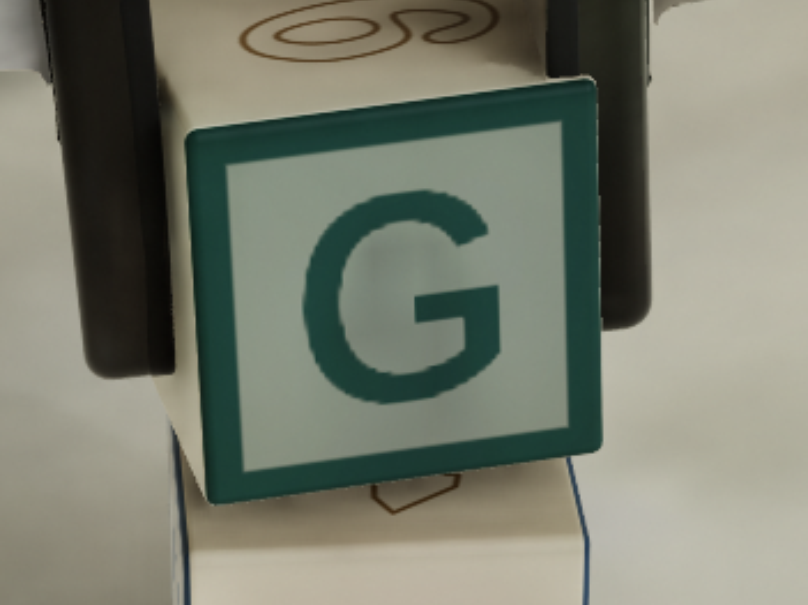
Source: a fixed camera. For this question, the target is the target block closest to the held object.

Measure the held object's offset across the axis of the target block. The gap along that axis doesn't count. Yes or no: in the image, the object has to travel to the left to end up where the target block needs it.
No
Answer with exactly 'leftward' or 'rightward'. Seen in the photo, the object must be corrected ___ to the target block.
rightward
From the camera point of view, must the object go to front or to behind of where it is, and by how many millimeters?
To front, 1.9 mm
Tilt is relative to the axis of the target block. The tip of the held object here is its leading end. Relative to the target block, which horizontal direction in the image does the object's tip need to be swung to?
Left
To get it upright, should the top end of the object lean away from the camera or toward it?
toward
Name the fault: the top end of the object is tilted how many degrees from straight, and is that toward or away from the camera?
3.9 degrees away from the camera
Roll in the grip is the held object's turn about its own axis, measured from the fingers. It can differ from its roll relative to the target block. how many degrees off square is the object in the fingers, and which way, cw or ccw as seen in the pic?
8.6° ccw
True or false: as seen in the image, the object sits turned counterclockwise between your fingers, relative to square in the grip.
True
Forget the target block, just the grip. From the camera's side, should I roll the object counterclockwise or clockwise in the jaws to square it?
clockwise
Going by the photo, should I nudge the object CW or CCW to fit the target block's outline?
Nudge it 8.5° CW.
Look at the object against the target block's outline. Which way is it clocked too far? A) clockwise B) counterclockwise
B
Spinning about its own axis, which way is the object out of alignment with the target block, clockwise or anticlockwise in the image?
It's out anticlockwise.
